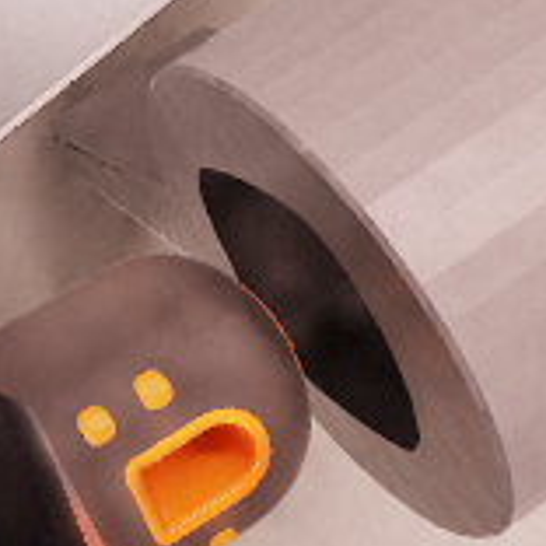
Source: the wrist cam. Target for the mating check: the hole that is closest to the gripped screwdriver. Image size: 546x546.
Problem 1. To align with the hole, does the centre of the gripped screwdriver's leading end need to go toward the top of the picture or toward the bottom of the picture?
up
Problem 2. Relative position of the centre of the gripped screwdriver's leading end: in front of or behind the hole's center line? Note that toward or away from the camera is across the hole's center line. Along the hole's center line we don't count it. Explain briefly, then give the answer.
Leading end at [269, 332], hole at [300, 304]
Gap along the axis ≈ 3.8 mm
Pushed straight in, it lands at [297, 313]
Its miss has a component of 7.7 px away from the viewer
Scale that way ≈ 2.5 px/mm
Offset = 7.7 / 2.5 = 3.1 mm
=> behind
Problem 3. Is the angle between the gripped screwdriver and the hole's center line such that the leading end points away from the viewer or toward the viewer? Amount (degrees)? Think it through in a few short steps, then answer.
If it were straight, the gripped screwdriver would be seen about 76° from end-on
It's seen about 69° from end-on
Its tail end leans 76 - 69 = 7° toward the viewer, so its leading end points away from the viewer
=> away, 7°
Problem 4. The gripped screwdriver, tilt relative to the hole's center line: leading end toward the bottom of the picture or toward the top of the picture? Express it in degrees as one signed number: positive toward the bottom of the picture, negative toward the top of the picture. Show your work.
Leading end at [269, 332]
20 mm back along its center line: [122, 426]
If it were straight, that would be at [122, 431]
The difference has a component of 3.5 px toward the top of the picture
At about 9.34 px/mm, that's 3.5 / 9.34 = 0.4 mm
Its tail end leans asin(0.4 / 20) = 1° that way, so its leading end points toward the bottom of the picture
=> +1
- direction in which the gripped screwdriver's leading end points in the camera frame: [0.85, -0.49, 0.21]
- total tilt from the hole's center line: 7°
